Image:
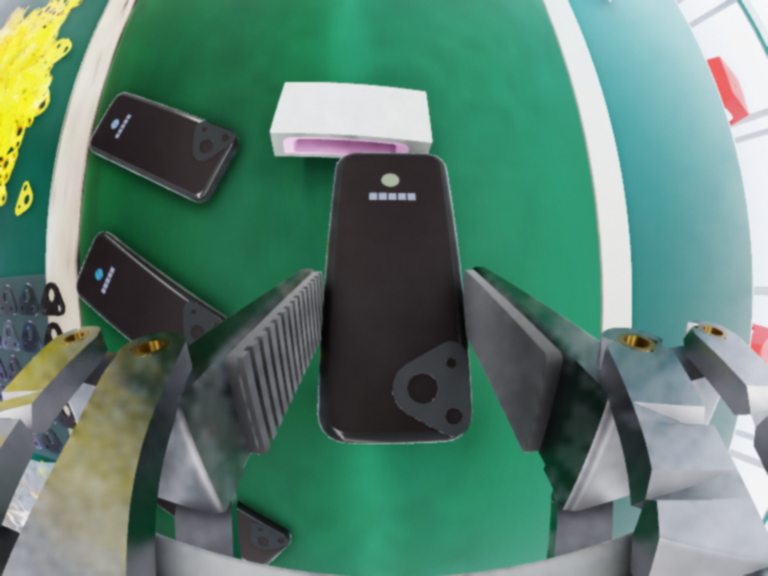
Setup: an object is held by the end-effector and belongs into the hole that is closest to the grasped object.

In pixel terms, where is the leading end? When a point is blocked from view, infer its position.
(390, 156)
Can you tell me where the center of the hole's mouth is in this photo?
(345, 147)
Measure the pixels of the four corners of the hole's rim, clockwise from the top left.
(292, 138), (399, 144), (396, 157), (294, 151)
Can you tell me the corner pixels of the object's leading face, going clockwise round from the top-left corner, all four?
(345, 150), (436, 151), (434, 163), (346, 162)
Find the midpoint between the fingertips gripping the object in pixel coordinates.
(393, 298)
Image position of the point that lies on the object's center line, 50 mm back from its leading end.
(393, 254)
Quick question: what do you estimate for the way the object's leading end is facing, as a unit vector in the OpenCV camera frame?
[-0.01, -0.92, 0.40]
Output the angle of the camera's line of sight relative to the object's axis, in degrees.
44°
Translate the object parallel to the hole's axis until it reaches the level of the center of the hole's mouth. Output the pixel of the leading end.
(390, 143)
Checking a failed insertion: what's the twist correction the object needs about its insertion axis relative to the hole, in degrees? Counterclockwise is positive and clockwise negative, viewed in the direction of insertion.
-7°
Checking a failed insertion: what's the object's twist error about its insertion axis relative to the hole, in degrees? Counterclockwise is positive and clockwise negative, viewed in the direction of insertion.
7°
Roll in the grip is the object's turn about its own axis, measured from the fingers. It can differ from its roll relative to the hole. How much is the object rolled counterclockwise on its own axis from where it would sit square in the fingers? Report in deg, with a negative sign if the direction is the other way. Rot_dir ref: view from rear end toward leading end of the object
-2
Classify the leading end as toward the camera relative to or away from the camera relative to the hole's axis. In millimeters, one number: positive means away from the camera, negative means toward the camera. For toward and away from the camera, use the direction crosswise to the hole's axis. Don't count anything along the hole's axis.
-3.4
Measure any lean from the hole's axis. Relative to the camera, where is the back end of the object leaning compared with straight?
Toward the camera
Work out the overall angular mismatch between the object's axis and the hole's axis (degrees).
5°
